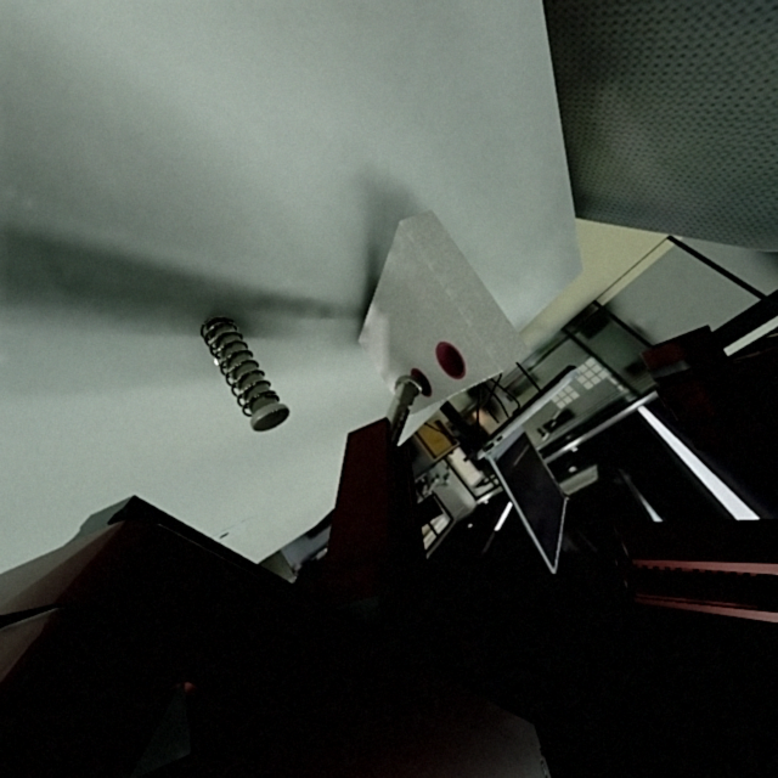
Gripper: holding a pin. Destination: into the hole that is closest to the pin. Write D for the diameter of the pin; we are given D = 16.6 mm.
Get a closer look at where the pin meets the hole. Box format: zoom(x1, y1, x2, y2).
zoom(340, 330, 470, 460)
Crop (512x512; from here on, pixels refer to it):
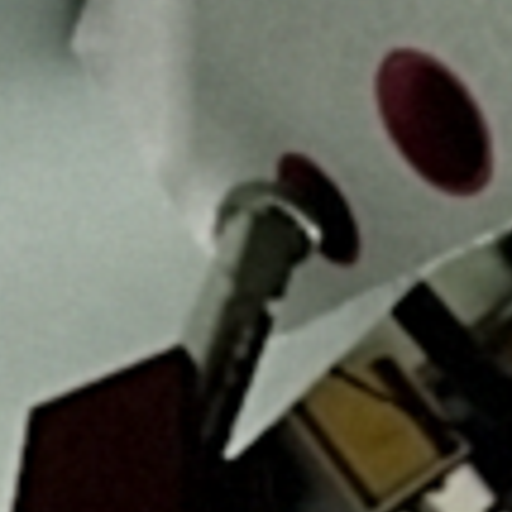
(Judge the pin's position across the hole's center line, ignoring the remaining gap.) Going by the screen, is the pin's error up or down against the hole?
The error is up on the screen.
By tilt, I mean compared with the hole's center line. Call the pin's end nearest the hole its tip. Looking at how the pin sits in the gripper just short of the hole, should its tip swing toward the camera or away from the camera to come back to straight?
Its tip should swing 26° toward the camera.
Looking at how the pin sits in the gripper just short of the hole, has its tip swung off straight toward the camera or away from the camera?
Its tip has swung 26° away from the camera.
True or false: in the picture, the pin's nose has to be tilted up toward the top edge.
False
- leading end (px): (271, 218)
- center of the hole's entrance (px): (317, 210)
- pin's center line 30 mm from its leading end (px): (211, 365)
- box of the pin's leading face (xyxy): [220, 176, 324, 256]
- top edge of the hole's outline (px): (288, 163)
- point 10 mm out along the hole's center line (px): (267, 241)
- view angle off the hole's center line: 64 deg
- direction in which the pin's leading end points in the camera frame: [0.32, -0.68, 0.67]
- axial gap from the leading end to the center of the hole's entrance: 8.0 mm
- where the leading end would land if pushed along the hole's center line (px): (311, 193)
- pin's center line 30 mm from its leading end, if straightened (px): (109, 317)
